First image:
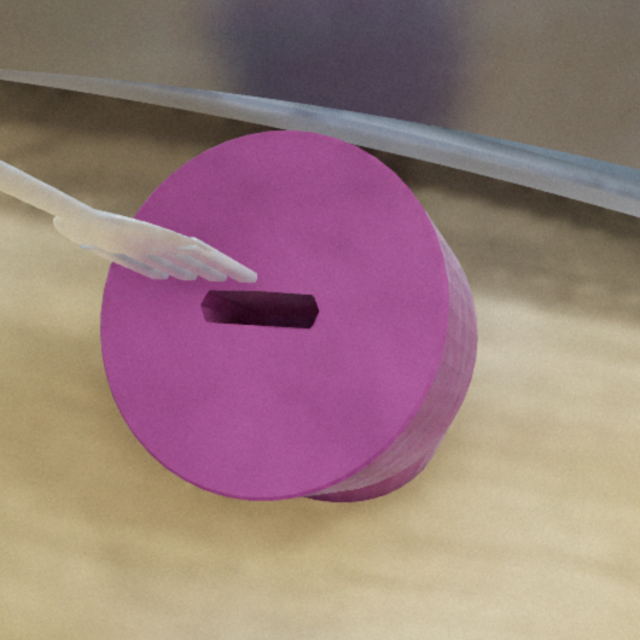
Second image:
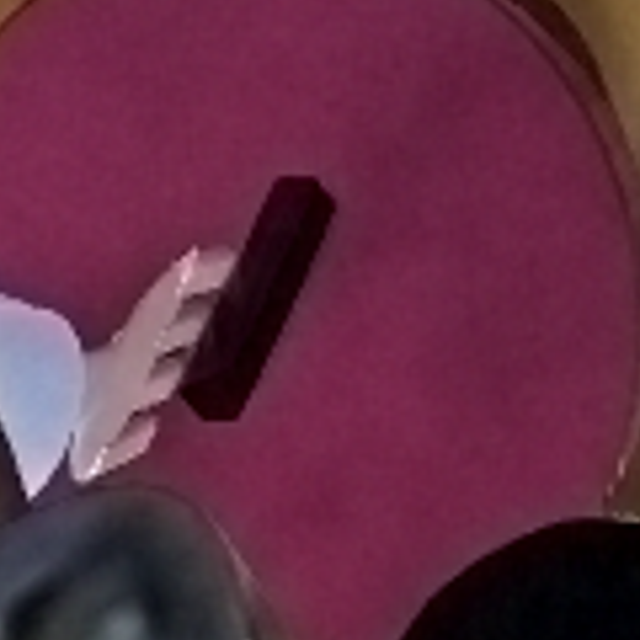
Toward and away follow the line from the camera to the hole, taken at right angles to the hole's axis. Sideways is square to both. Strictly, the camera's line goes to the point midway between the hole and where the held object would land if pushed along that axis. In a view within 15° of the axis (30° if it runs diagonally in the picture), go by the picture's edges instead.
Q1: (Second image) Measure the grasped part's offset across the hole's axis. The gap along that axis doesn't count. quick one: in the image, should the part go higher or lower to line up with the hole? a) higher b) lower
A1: a

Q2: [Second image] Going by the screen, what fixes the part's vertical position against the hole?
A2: Bring it higher

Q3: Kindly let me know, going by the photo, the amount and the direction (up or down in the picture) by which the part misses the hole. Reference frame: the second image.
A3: Down, 3 mm

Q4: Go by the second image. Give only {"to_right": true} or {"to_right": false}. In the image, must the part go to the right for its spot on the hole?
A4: {"to_right": true}

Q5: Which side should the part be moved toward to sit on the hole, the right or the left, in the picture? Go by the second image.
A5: right
